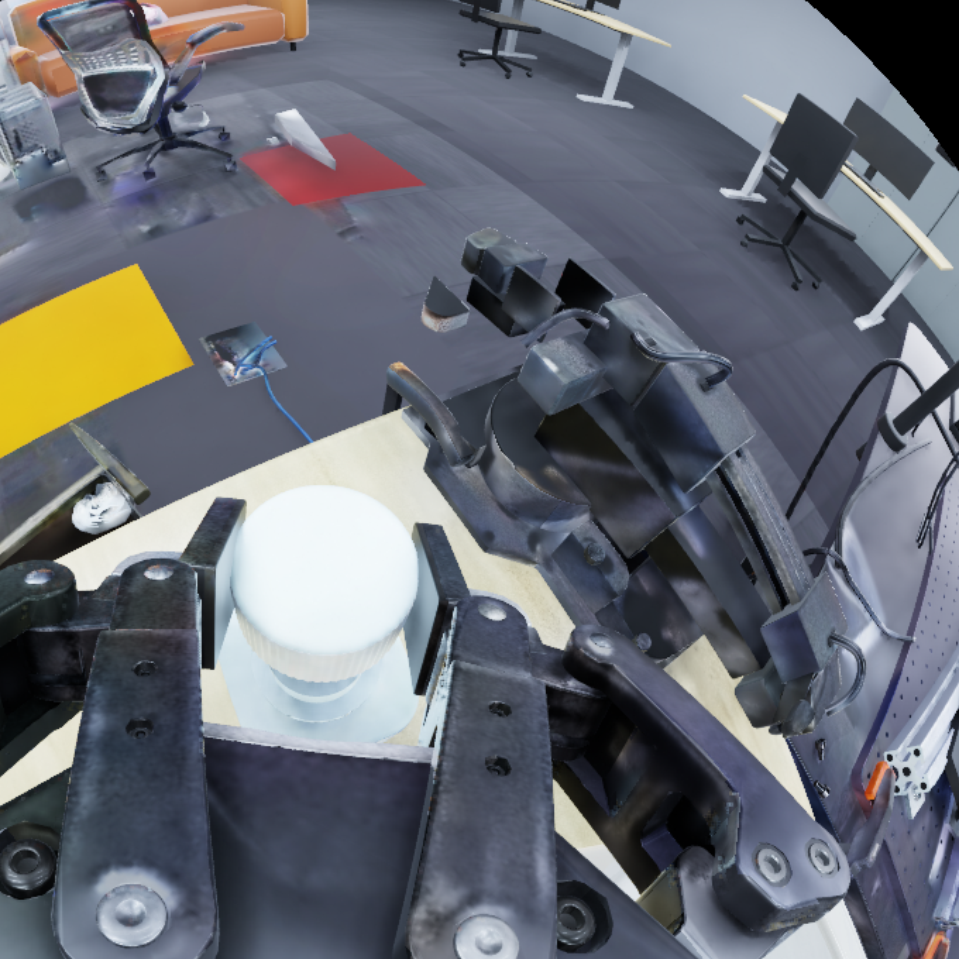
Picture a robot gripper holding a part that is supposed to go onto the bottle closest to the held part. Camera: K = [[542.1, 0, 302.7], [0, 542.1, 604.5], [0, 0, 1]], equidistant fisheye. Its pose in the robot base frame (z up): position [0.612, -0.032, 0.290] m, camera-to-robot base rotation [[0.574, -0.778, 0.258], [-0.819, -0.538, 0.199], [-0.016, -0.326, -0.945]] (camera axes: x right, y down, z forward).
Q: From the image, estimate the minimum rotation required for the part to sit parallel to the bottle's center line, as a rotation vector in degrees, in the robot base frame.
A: [1, -4, 0]
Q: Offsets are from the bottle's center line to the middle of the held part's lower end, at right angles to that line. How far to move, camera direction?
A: 5.8 mm toward the camera.
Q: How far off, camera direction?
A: 5.8 mm too far from the camera.
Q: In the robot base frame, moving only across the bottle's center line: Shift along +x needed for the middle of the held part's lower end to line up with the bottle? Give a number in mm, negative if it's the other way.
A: -5.2
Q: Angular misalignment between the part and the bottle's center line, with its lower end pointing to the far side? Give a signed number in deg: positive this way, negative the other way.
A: -3.7
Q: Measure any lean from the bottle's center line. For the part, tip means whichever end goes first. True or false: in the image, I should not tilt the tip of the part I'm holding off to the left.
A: True
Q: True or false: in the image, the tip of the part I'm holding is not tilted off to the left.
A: False
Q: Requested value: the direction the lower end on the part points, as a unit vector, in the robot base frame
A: [-0.07, -0.01, -1.00]
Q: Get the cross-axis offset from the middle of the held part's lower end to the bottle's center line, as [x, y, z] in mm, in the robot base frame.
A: [-5.2, -2.7, 0.0]
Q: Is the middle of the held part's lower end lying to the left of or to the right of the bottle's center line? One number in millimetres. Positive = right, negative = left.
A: 0.5
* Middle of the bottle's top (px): (316, 645)
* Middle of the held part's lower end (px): (320, 600)
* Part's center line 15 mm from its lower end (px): (323, 573)
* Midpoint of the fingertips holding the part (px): (323, 548)
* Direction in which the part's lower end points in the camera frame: [-0.02, 0.38, 0.92]
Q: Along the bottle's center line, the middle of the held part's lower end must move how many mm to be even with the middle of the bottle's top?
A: Can't tell exactly when looking along the axis: roughly 8 to 24 mm. A side view would help.
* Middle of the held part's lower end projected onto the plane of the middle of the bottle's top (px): (319, 625)
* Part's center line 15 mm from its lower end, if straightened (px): (321, 577)
